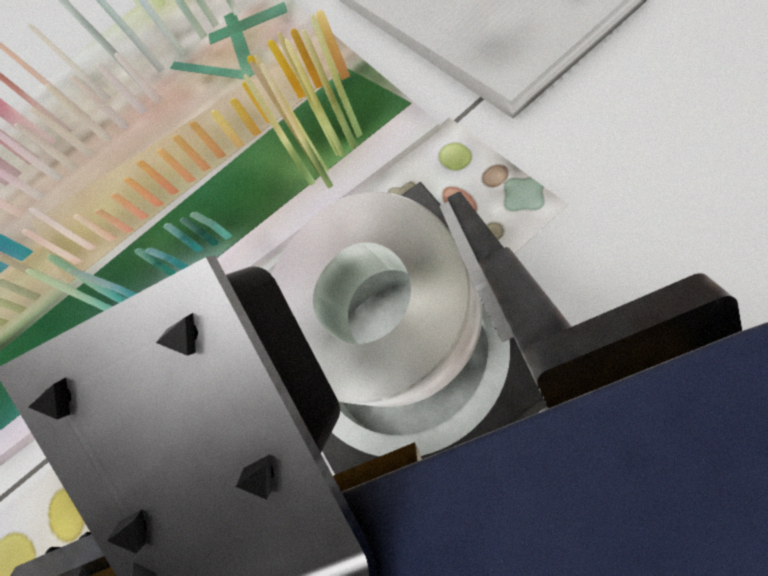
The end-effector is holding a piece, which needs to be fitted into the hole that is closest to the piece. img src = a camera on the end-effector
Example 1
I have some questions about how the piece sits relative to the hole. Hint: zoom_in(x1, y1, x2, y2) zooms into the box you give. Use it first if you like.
zoom_in(250, 90, 660, 500)
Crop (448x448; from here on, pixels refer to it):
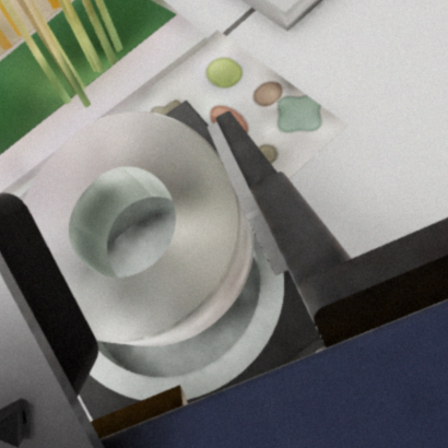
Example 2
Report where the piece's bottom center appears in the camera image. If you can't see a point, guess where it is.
[152, 243]
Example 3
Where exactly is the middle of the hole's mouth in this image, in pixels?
[163, 279]
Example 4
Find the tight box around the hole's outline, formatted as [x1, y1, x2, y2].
[74, 193, 260, 376]
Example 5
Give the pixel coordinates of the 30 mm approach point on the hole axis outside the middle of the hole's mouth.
[143, 253]
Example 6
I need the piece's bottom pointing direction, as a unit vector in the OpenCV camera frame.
[0.31, 0.25, 0.92]
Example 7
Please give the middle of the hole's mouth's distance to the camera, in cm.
19.7 cm
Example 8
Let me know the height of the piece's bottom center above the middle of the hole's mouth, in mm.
19.6 mm
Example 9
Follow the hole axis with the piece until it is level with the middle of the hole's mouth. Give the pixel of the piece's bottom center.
[165, 260]
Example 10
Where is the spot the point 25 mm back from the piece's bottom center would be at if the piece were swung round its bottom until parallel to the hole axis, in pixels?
[132, 214]
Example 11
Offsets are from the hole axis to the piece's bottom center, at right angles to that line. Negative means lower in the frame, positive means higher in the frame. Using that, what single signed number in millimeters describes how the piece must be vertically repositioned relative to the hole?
-7.0 mm
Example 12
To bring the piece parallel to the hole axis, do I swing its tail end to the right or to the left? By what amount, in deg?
Right, 4°
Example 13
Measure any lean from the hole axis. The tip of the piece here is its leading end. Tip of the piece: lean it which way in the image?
Left
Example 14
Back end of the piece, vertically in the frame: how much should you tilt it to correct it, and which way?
6°, up
